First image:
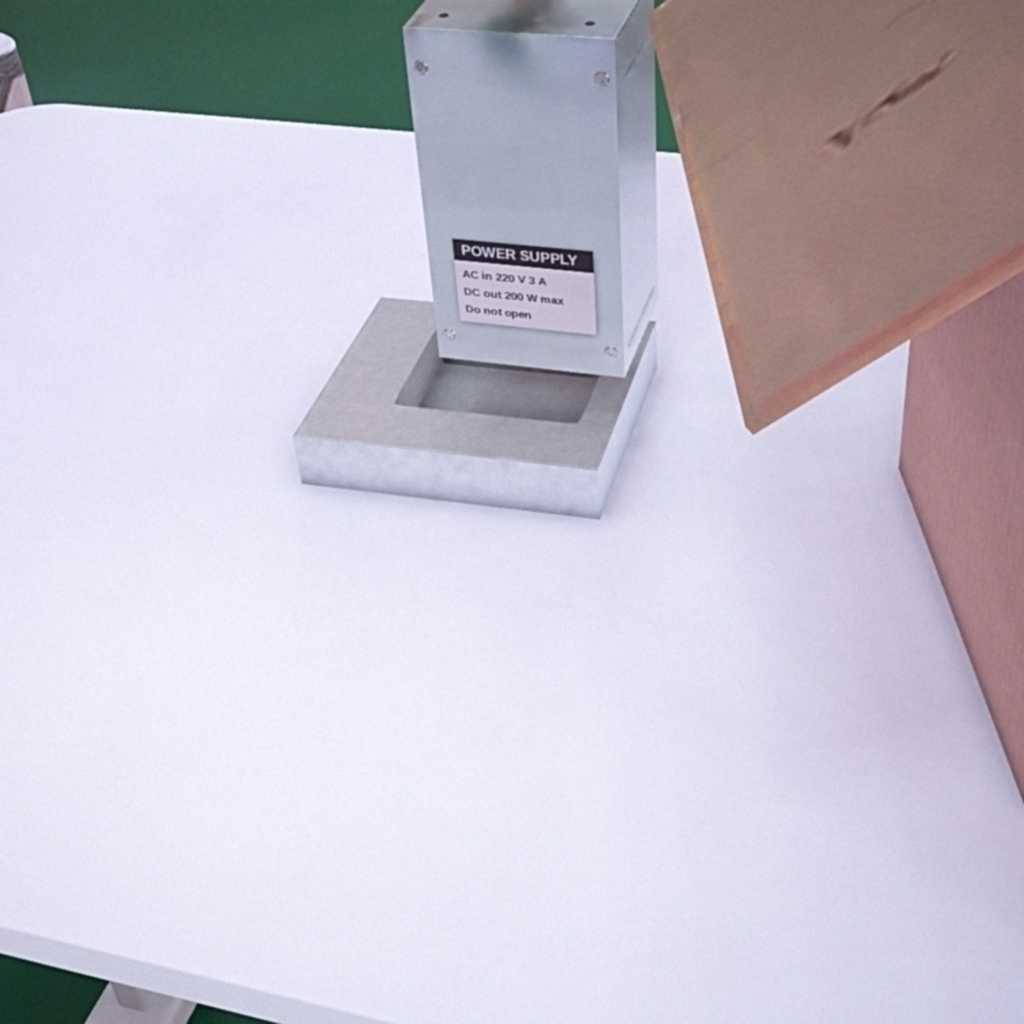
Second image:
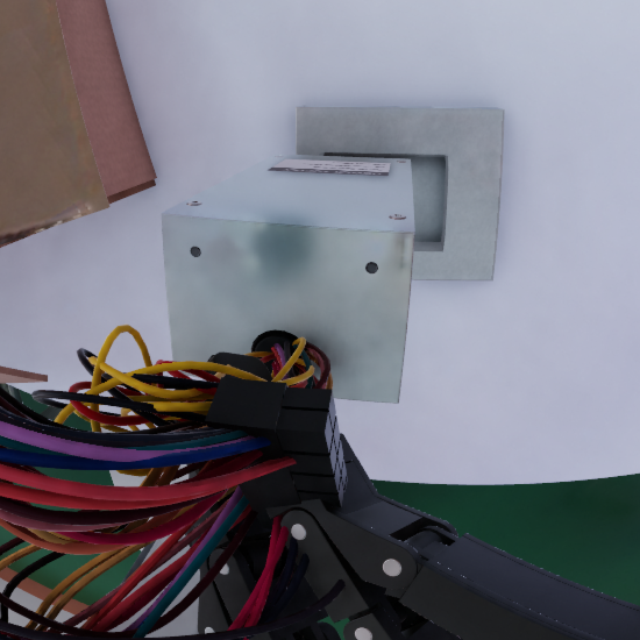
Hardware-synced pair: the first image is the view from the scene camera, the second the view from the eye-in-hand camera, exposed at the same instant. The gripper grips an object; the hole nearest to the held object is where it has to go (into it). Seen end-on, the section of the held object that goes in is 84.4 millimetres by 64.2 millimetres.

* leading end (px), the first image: [550, 327]
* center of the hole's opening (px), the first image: [504, 372]
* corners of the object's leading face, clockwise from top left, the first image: [483, 282], [658, 299], [624, 377], [439, 357]
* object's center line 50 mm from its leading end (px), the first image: [544, 228]
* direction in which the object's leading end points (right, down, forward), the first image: [0.07, 0.78, 0.62]
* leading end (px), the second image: [340, 207]
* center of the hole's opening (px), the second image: [382, 203]
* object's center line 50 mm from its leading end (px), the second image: [328, 230]
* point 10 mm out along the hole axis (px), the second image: [381, 206]
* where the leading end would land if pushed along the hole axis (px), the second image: [346, 197]
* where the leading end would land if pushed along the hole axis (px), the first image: [554, 381]

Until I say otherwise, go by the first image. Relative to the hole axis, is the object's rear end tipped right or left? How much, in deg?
right, 0.4 deg

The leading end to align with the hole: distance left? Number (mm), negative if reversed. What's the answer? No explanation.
22

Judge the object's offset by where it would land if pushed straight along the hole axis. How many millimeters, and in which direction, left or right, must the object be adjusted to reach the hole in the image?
22 mm, left

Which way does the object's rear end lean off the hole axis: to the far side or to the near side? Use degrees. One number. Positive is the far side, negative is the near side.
-0.1

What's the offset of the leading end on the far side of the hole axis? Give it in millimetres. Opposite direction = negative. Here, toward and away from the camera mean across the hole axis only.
-11

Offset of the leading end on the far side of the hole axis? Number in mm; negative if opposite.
-11

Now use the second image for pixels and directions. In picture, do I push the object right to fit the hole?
Yes

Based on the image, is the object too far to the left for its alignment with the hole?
Yes
